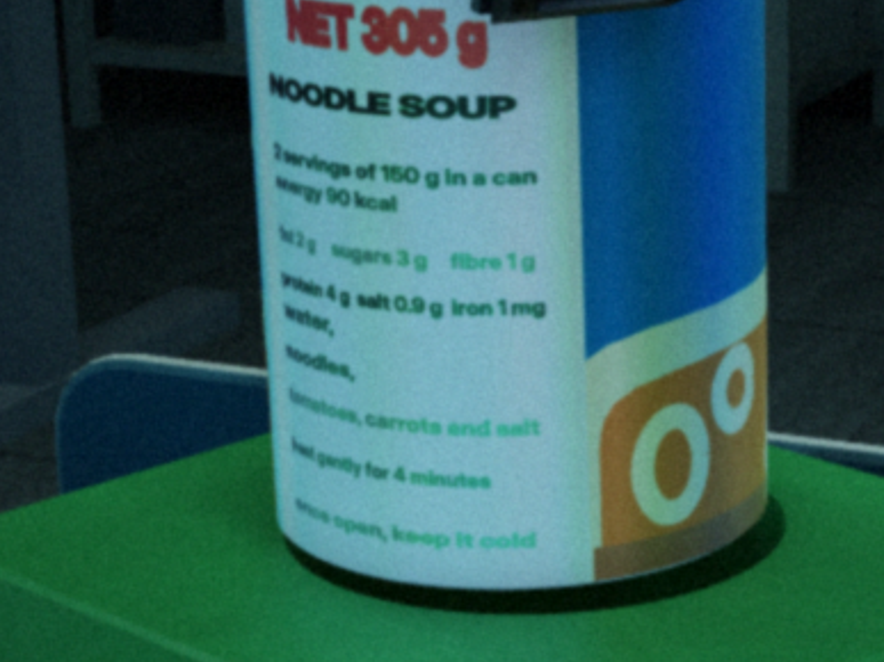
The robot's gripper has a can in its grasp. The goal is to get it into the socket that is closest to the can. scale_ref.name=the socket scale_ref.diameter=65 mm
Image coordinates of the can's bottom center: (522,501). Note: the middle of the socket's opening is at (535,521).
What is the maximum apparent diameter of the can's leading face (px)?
490
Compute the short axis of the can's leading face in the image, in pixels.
166
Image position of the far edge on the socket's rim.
(533,442)
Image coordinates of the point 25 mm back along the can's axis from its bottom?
(516,317)
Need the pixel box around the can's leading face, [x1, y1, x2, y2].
[278, 423, 767, 591]
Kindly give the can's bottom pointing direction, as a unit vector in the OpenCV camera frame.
[0.02, 0.94, 0.33]
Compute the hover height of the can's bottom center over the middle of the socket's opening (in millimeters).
1.5
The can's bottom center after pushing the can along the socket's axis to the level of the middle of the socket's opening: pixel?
(522,512)
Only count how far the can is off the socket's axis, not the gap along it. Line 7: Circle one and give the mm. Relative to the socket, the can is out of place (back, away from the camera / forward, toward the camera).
Back, away from the camera, 3.9 mm
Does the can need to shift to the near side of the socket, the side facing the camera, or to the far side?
near
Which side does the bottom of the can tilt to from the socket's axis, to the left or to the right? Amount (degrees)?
1 degree right
